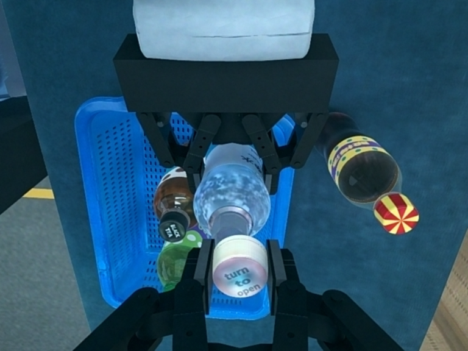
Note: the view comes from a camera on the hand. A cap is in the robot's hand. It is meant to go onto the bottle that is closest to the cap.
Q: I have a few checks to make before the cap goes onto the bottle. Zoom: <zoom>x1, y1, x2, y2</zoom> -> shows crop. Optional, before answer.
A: <zoom>170, 150, 320, 300</zoom>
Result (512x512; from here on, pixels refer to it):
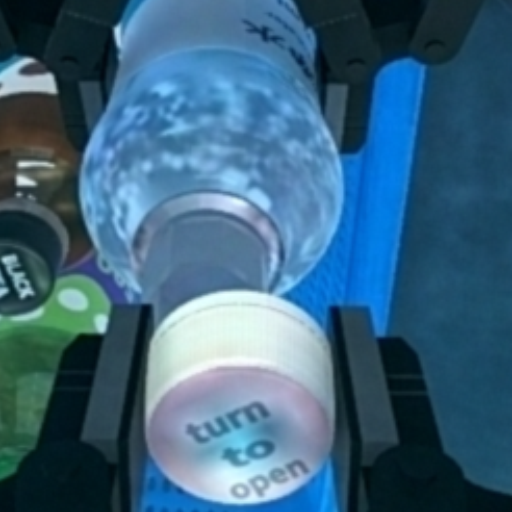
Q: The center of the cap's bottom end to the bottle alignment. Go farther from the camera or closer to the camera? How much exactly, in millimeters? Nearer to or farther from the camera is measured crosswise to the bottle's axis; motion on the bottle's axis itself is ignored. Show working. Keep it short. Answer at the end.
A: Leading end at [239, 365], bottle at [204, 311]
Gap along the axis ≈ 28.8 mm
Pushed straight on, it lands at [240, 264]
Its miss has a component of 48.2 px closer to the camera
Scale that way ≈ 4.25 px/mm
Offset = 48.2 / 4.25 = 11.3 mm
Answer: 11.3 mm farther
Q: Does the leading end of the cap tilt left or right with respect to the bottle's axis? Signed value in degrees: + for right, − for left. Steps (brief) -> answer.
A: Leading end at [239, 365]
10 mm back along its center line: [239, 407]
If it were straight, that would be at [239, 407]
The difference has a component of 0.1 px left
At about 6.32 px/mm, that's 0.1 / 6.32 = 0.0 mm
Its back end leans asin(0.0 / 10) = 0° that way
Answer: 0
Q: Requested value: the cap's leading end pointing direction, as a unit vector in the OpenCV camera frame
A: [0.02, -0.44, 0.90]
